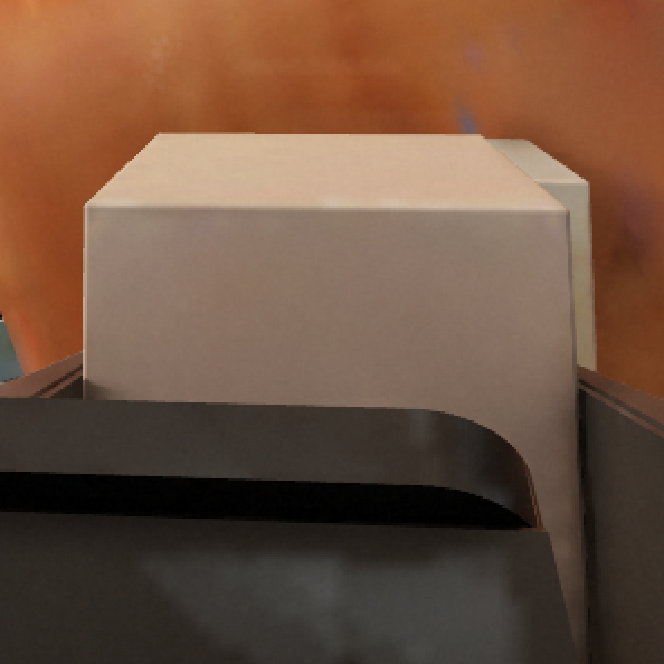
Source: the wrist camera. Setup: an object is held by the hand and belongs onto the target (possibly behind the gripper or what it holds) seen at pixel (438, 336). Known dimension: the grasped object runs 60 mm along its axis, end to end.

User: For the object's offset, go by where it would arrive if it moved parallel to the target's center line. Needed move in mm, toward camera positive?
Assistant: -14.5 mm
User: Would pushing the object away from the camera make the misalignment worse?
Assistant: No
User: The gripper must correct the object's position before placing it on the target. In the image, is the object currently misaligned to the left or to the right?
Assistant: To the left
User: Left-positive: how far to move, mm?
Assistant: -20.0 mm
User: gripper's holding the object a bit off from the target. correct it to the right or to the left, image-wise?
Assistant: to the right
